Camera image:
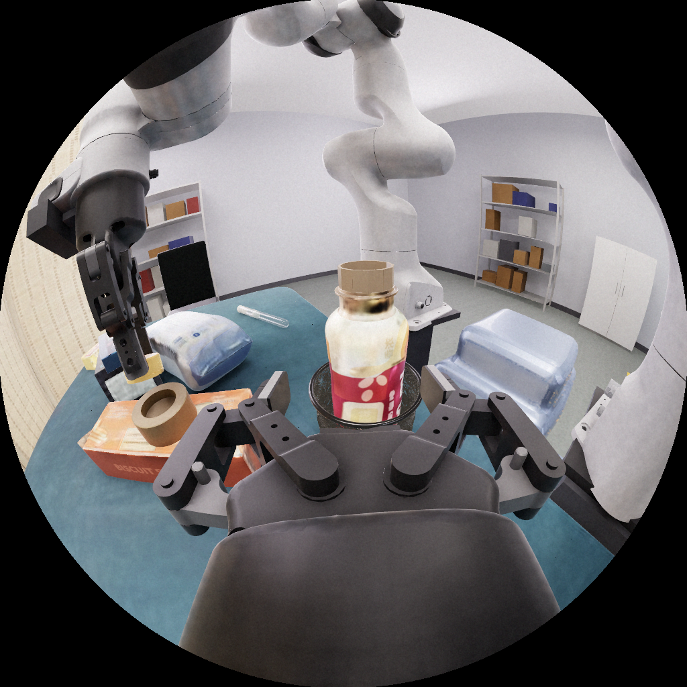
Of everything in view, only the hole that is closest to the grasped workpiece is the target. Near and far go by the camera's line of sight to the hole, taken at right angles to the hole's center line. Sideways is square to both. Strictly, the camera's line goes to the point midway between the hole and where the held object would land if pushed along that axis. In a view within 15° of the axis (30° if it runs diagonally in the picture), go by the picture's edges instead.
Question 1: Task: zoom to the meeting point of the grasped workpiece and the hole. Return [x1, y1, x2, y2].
[110, 340, 210, 440]
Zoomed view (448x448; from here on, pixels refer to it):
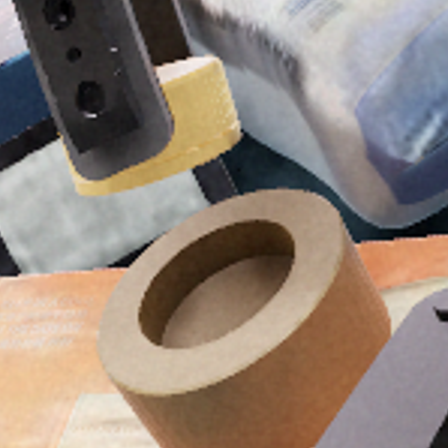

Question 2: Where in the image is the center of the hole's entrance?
(215, 280)

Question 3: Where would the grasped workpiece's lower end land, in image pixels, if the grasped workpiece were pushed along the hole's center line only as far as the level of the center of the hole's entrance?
(216, 267)

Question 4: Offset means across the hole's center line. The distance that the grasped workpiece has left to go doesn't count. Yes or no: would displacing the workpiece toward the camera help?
Yes

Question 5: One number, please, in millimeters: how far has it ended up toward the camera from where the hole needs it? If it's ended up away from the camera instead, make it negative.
-5 mm

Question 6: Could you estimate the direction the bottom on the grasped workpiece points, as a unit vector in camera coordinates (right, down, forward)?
[0.14, 0.96, 0.22]

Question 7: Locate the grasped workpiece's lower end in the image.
(159, 162)

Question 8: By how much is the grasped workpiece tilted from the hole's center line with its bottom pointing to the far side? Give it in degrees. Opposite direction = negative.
-13

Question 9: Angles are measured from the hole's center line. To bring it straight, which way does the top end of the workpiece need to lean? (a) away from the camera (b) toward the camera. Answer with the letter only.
b

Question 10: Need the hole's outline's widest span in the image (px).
179

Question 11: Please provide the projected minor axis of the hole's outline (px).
97

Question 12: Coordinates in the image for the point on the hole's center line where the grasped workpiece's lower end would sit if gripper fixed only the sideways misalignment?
(156, 174)

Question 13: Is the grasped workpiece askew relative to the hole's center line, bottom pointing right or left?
Left

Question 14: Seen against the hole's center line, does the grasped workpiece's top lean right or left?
Right
